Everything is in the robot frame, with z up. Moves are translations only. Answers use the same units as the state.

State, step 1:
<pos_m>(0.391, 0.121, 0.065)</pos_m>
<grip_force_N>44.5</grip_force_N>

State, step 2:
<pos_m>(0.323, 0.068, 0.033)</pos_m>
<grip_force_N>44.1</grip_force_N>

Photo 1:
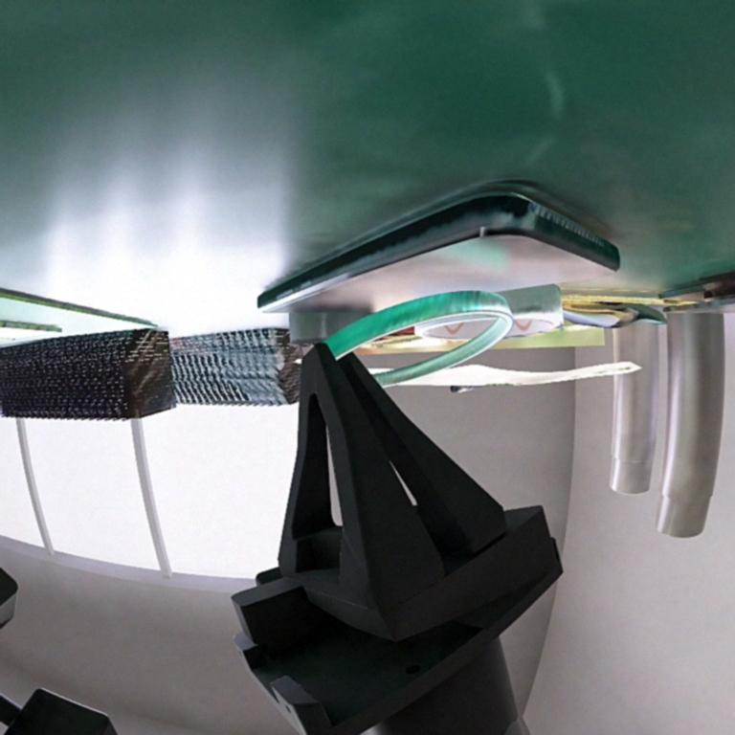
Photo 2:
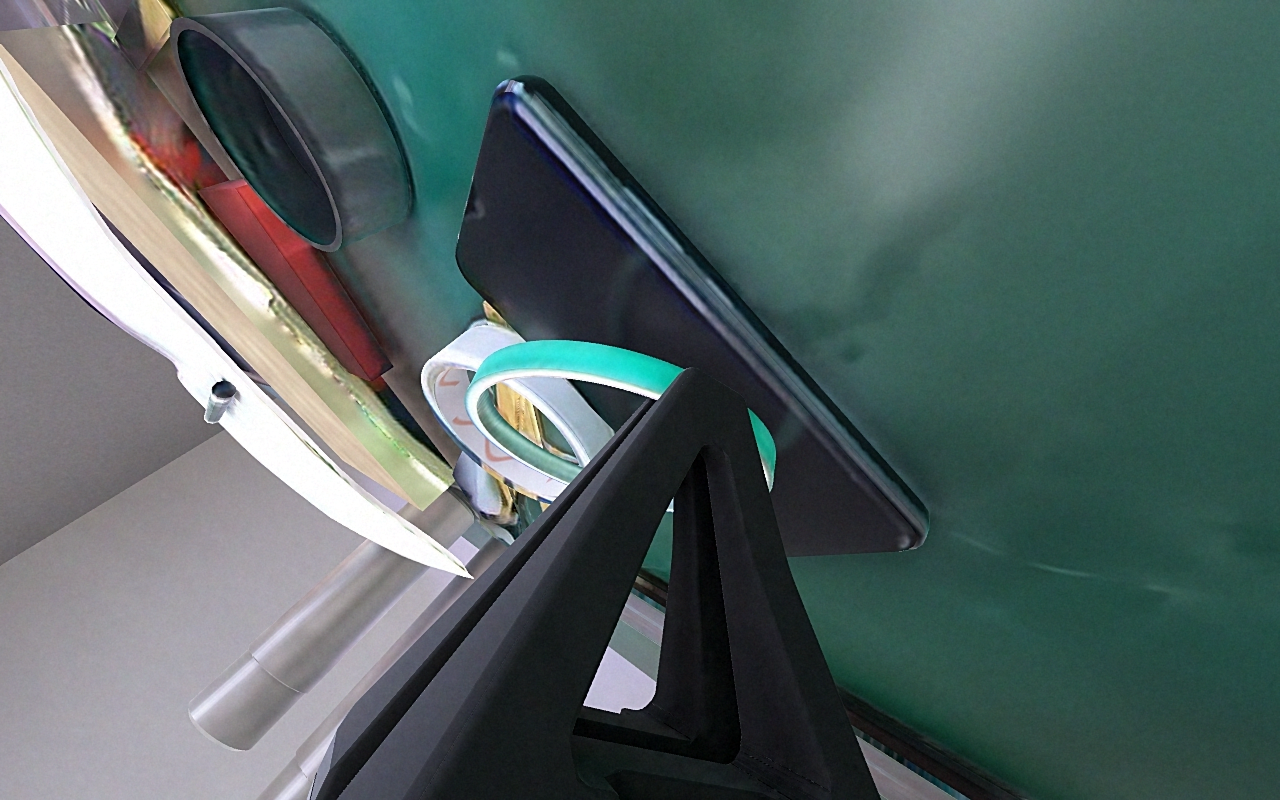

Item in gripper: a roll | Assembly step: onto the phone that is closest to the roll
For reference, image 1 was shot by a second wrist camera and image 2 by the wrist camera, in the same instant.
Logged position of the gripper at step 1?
(0.391, 0.121, 0.065)
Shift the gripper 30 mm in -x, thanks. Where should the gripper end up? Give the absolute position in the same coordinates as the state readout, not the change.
(0.293, 0.068, 0.033)
